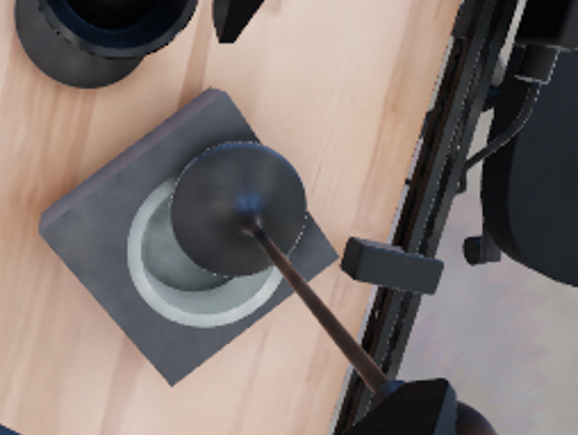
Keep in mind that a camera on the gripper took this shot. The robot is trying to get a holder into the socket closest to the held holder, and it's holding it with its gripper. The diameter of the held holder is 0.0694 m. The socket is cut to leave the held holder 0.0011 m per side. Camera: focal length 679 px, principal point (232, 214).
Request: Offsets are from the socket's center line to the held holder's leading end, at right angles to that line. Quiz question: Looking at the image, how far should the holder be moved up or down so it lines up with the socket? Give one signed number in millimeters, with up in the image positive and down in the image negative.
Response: -20.8 mm
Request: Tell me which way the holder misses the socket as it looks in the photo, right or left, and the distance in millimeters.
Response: Right, 13.2 millimeters
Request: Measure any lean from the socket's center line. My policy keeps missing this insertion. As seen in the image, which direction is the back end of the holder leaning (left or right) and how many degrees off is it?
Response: Left, 2 degrees
